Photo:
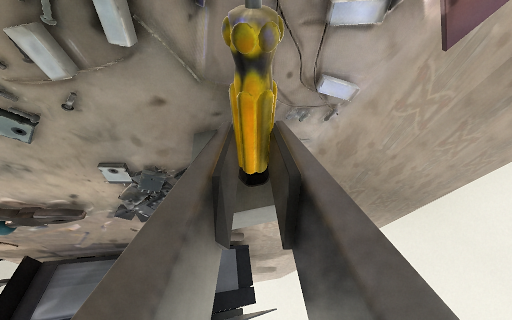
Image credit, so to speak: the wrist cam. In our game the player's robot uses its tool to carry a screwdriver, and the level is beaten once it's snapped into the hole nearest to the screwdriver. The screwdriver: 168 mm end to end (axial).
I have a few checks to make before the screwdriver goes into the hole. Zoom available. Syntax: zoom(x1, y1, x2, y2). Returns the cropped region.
zoom(130, 20, 360, 250)
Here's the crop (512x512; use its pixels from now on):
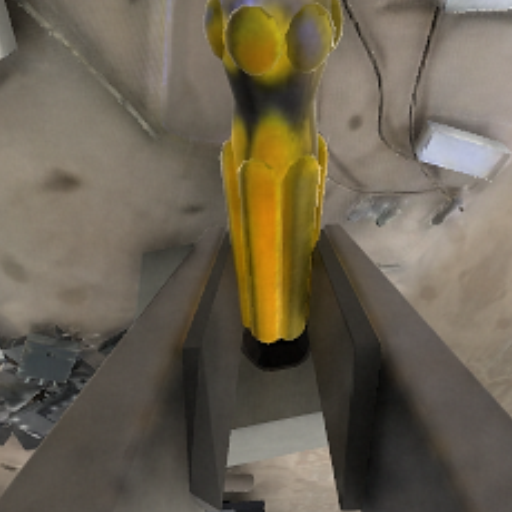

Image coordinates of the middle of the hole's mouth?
(277, 338)

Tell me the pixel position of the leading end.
(275, 320)

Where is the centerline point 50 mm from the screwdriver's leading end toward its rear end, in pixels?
(274, 135)

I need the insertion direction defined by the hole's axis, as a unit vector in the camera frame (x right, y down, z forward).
[0.11, 0.64, 0.76]

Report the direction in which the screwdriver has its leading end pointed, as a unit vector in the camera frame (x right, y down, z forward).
[-0.01, 0.63, 0.77]

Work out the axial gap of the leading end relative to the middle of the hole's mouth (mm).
10 mm

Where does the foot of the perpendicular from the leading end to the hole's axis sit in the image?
(273, 316)

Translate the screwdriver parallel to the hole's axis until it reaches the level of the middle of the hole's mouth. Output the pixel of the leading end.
(279, 342)

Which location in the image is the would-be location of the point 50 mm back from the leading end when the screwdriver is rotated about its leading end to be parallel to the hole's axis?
(240, 136)

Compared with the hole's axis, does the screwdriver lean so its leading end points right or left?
left

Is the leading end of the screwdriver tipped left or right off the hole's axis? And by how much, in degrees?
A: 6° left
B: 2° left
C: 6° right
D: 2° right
A

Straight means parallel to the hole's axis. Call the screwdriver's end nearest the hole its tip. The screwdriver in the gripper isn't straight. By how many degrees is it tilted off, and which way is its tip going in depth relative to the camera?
2°, tip away from the camera

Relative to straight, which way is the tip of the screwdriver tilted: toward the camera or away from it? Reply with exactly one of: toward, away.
away

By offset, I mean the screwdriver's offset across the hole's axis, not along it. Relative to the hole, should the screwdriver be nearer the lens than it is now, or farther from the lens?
Farther
